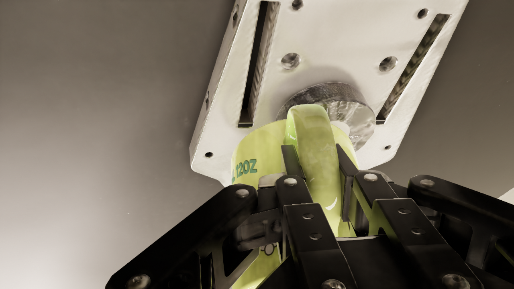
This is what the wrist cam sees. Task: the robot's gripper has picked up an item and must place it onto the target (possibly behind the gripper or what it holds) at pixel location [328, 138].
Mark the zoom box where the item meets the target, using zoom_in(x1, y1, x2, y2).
zoom_in(150, 0, 430, 280)
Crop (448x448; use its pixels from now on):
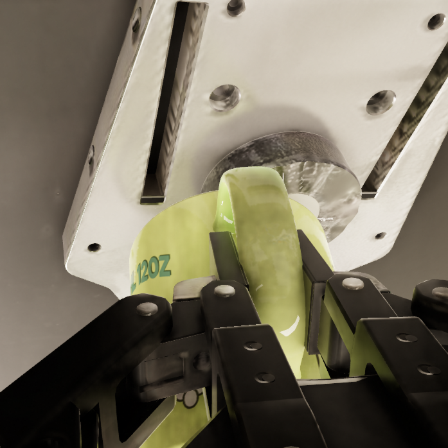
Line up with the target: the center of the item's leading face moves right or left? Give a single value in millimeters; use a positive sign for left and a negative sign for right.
-30
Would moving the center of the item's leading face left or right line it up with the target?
Right
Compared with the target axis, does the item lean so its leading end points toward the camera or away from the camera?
Away
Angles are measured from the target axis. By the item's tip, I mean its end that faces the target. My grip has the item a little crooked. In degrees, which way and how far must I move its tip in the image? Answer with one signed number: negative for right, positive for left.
6.8°
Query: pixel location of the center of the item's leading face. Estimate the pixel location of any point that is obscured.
[226, 258]
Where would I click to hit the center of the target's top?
[285, 221]
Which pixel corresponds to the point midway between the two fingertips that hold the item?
[254, 260]
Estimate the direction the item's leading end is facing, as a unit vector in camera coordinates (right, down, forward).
[-0.05, -0.74, 0.67]
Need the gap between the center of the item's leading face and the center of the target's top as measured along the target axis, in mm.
11 mm
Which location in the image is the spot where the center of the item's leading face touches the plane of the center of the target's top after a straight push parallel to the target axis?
[220, 238]
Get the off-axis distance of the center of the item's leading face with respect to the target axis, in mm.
30 mm
